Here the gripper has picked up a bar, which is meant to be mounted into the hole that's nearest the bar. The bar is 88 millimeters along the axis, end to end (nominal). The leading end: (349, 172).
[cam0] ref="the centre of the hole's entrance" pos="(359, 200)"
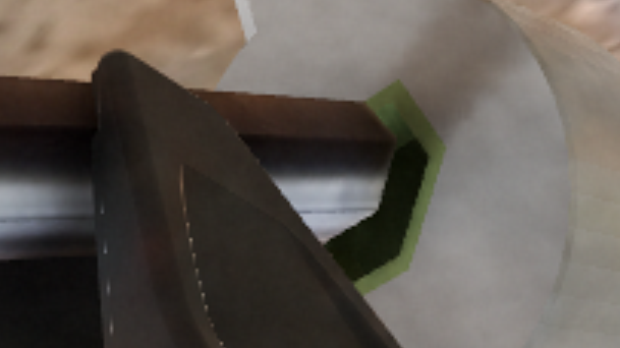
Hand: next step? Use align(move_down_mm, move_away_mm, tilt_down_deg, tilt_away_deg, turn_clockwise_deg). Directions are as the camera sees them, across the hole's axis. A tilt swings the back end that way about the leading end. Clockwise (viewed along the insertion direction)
align(2.4, -0.2, -7, 6, 0)

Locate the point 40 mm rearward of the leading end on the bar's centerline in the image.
(92, 175)

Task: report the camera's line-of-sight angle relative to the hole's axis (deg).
36.1°

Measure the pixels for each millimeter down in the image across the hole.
10.1

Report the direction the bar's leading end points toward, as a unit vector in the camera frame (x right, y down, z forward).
[0.59, 0.07, 0.80]

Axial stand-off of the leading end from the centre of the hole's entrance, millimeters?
2.2 mm

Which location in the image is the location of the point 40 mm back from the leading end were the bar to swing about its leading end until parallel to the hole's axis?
(63, 106)

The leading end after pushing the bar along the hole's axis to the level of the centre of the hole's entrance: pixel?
(362, 175)

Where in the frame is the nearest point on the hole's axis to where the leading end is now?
(346, 197)
